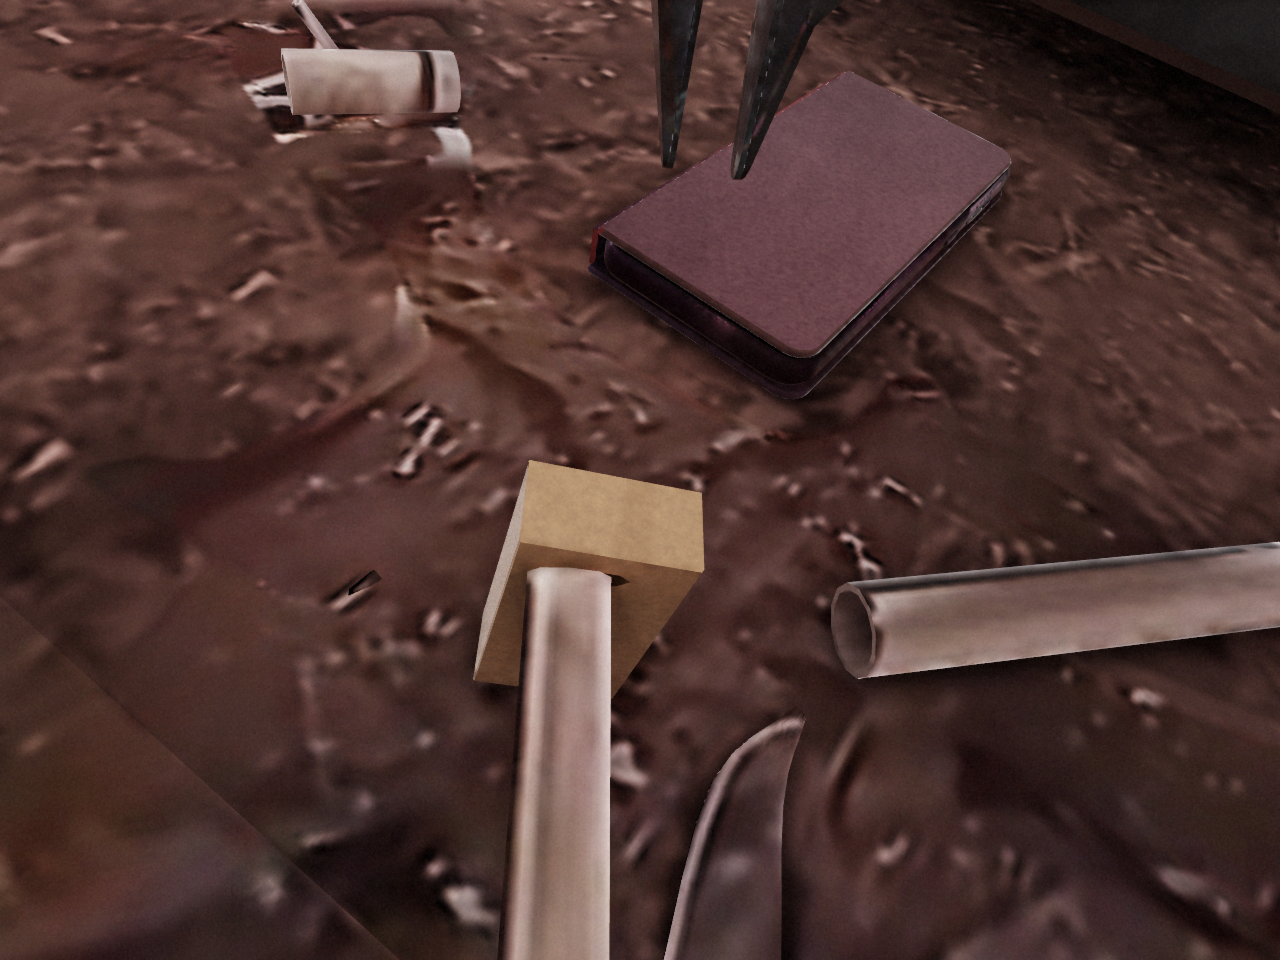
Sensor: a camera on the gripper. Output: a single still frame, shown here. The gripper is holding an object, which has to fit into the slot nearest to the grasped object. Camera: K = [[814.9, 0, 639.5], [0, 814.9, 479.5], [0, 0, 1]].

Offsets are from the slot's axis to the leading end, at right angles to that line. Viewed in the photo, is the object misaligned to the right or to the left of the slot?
Left
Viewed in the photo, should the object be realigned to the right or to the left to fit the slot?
Right
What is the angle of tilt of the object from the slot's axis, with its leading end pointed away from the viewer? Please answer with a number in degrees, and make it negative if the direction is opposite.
+1
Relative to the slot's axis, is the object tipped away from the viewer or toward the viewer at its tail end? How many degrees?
toward, 1°
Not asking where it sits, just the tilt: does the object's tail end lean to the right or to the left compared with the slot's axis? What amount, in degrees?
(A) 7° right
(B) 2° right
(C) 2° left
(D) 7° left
B
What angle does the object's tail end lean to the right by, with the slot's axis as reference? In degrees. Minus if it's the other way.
+2
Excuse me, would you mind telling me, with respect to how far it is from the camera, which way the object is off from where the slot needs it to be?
Too near the camera
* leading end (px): (569, 574)
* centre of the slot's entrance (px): (586, 578)
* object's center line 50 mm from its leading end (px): (555, 907)
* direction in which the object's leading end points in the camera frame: [-0.02, -0.79, 0.61]
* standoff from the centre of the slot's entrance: 0.6 mm
